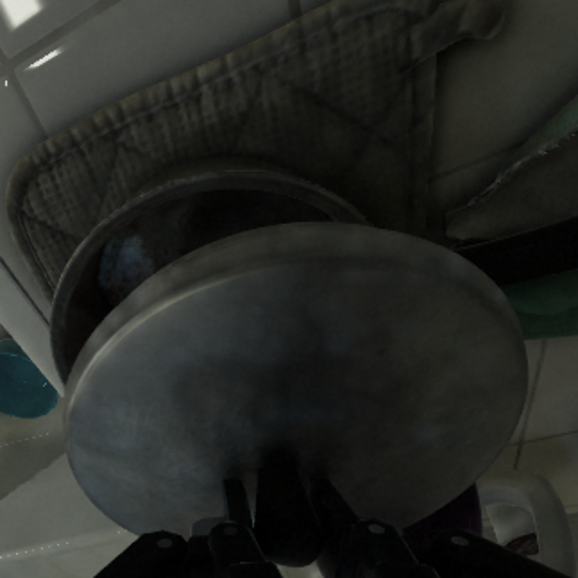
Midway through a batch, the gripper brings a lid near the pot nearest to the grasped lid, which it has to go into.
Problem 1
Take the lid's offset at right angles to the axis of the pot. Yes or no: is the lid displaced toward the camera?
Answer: Yes
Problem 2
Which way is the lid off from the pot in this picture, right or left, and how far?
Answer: Right, 18 mm
